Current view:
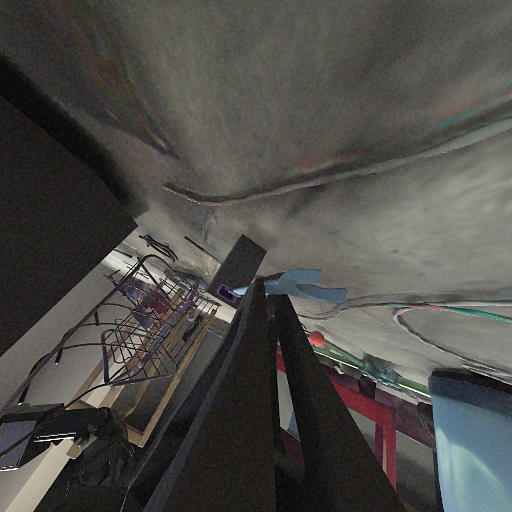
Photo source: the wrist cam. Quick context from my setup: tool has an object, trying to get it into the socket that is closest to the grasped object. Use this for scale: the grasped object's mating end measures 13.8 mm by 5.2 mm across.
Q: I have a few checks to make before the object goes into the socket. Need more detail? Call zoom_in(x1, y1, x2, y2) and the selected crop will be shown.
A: zoom_in(190, 250, 290, 350)
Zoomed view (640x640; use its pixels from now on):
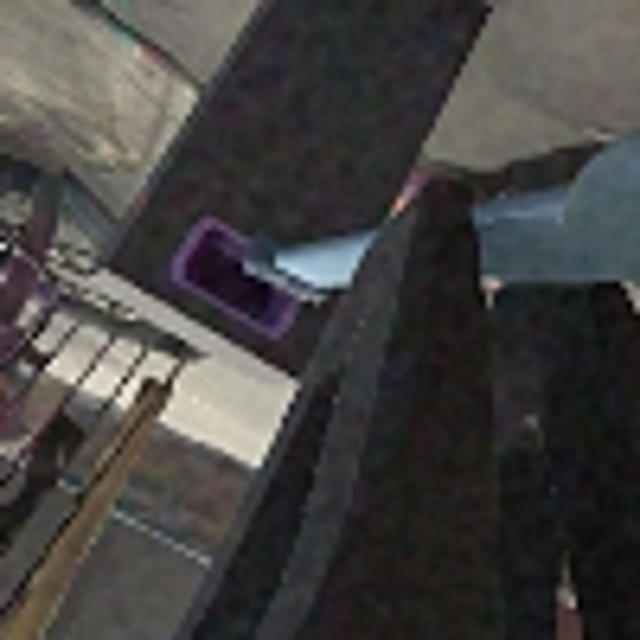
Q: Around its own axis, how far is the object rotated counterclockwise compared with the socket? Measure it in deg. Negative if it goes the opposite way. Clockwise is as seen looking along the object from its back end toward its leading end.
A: 4
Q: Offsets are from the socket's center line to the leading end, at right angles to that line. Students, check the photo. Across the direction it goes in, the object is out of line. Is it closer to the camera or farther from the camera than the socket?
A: Farther
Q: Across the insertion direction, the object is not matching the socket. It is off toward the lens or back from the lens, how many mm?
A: Back from the lens, 1.9 mm.
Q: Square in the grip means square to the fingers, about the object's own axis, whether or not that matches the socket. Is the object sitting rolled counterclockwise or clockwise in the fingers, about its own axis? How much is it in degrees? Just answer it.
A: 6 degrees clockwise
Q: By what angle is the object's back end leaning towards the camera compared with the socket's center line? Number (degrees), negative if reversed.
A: 6
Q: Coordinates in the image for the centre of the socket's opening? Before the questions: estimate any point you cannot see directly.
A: (241, 277)
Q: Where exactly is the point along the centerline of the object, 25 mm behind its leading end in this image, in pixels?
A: (322, 264)
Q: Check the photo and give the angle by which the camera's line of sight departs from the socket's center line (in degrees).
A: 17
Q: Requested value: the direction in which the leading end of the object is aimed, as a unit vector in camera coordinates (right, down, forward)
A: [-0.34, 0.23, 0.91]
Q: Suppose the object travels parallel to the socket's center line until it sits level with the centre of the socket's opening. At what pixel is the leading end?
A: (252, 277)
